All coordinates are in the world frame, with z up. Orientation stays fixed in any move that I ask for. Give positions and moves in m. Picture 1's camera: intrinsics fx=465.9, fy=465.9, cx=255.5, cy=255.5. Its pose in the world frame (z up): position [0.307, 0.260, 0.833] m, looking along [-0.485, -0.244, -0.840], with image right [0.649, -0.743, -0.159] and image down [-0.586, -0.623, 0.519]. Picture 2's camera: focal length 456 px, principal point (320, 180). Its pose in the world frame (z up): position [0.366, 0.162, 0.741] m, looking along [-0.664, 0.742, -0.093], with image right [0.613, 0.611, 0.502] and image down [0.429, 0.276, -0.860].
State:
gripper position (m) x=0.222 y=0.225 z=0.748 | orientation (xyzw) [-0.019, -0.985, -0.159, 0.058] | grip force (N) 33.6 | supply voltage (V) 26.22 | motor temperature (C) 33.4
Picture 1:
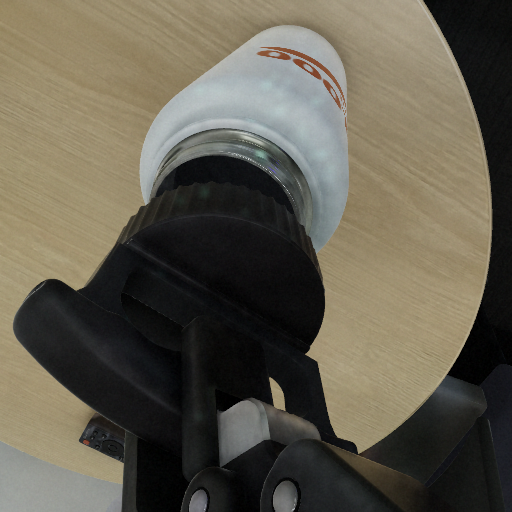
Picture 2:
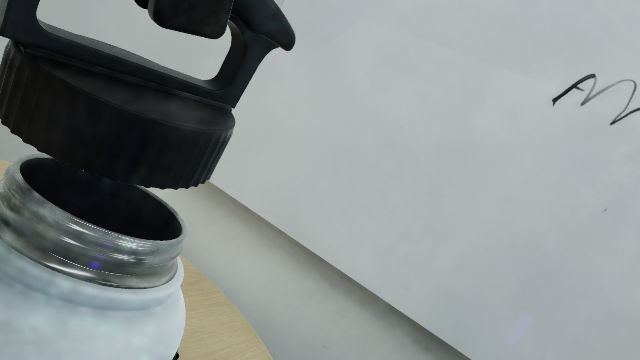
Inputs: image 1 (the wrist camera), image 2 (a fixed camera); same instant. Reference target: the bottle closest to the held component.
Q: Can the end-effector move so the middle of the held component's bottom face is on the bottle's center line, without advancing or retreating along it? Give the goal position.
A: x=0.226 y=0.231 z=0.748
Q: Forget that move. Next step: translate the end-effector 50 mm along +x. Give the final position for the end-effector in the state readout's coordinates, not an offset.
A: x=0.272 y=0.225 z=0.748
